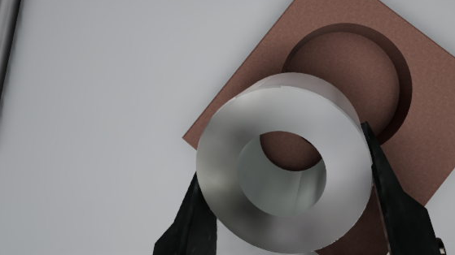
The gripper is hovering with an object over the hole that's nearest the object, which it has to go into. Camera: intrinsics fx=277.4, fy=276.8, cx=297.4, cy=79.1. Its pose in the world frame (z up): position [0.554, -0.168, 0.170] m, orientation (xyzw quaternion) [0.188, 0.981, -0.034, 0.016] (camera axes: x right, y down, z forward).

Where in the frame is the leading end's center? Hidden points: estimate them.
[293, 139]
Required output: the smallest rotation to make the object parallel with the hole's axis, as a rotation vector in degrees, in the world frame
[10, -9, 0]
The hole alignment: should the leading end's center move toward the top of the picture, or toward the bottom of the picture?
up
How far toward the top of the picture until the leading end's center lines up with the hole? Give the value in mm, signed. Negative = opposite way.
24
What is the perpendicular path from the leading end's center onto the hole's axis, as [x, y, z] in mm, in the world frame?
[-32.2, -13.2, 0.0]
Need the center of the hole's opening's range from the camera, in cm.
13.9 cm
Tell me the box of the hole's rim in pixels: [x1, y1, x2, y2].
[279, 23, 412, 154]
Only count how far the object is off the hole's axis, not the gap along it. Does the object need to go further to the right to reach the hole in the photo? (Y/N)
Y
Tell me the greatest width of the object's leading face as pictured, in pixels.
136
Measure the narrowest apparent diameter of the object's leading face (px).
127
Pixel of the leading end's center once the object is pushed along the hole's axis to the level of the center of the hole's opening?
[294, 136]
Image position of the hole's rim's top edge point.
[344, 22]
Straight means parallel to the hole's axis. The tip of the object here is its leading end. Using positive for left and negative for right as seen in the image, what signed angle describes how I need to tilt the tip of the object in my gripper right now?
4°
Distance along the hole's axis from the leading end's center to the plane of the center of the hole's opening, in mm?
Hard to tell from nearly end-on: about 2 to 17 mm. A look from the side would settle it.
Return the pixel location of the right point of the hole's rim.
[412, 87]
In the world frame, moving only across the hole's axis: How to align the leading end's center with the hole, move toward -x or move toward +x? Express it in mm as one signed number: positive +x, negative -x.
-32
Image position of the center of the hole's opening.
[344, 87]
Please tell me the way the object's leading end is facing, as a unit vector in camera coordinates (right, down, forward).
[0.12, -0.17, 0.98]
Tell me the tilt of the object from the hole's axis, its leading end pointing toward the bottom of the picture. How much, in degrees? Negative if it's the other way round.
-13
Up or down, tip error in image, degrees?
Up 13°
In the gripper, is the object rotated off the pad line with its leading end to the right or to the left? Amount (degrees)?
0 degrees
